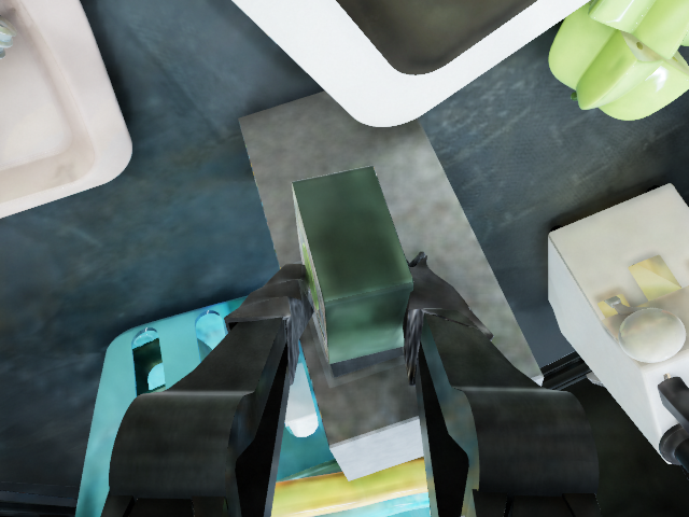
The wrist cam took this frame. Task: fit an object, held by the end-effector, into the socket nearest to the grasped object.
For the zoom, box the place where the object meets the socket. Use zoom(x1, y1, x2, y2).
zoom(230, 200, 450, 420)
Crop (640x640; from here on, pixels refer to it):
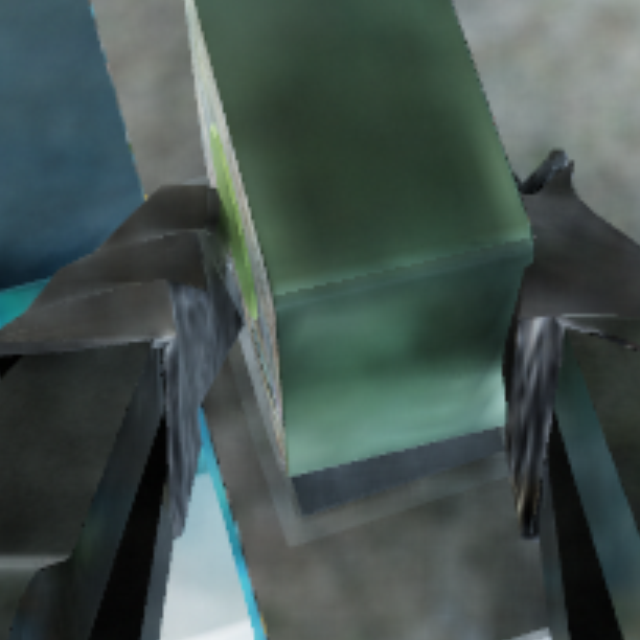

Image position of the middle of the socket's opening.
(352, 315)

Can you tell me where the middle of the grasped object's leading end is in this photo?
(349, 289)

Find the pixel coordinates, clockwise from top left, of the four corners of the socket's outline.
(197, 198), (405, 131), (522, 444), (293, 520)

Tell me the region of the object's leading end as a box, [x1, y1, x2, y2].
[204, 115, 506, 483]

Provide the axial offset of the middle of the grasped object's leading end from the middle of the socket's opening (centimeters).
0.53

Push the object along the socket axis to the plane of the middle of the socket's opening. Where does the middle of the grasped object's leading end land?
(355, 312)

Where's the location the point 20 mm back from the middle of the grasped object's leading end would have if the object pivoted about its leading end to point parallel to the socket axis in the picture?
(319, 188)

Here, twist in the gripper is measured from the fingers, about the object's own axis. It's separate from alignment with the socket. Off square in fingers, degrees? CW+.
-15°

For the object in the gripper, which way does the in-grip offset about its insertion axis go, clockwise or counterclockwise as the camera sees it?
counterclockwise

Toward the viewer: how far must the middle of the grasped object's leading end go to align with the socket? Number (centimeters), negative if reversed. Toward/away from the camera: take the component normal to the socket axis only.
0.02

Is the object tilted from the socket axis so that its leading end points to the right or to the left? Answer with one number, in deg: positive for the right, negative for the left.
-7

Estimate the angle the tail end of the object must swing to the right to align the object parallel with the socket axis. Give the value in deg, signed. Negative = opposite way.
-7

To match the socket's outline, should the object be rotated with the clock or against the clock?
against

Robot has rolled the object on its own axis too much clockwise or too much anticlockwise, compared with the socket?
clockwise
